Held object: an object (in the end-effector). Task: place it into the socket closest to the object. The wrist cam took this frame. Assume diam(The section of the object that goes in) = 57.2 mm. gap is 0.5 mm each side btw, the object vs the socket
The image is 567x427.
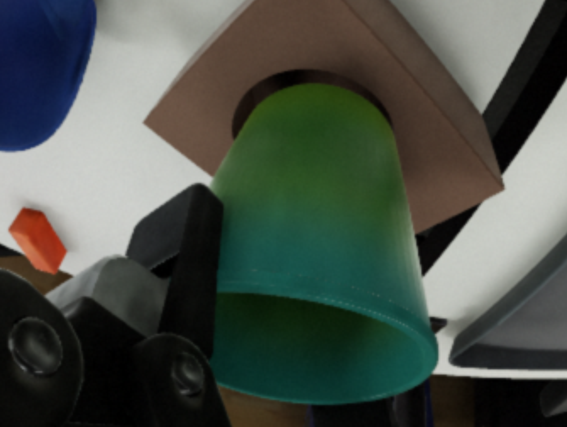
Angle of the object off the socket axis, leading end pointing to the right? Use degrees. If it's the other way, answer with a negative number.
0
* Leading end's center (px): (319, 146)
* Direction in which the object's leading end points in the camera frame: [0.08, -0.64, 0.77]
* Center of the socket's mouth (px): (312, 142)
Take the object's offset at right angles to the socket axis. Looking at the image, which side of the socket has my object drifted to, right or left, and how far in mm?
Right, 3 mm
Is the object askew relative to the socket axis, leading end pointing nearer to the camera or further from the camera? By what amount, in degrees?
1° further
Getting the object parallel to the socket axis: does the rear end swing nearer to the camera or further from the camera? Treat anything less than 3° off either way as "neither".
neither
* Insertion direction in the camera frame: [0.09, -0.65, 0.75]
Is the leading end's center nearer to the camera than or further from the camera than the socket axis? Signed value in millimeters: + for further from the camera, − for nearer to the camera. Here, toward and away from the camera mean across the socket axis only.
-1
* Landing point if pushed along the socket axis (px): (320, 141)
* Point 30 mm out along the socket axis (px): (299, 205)
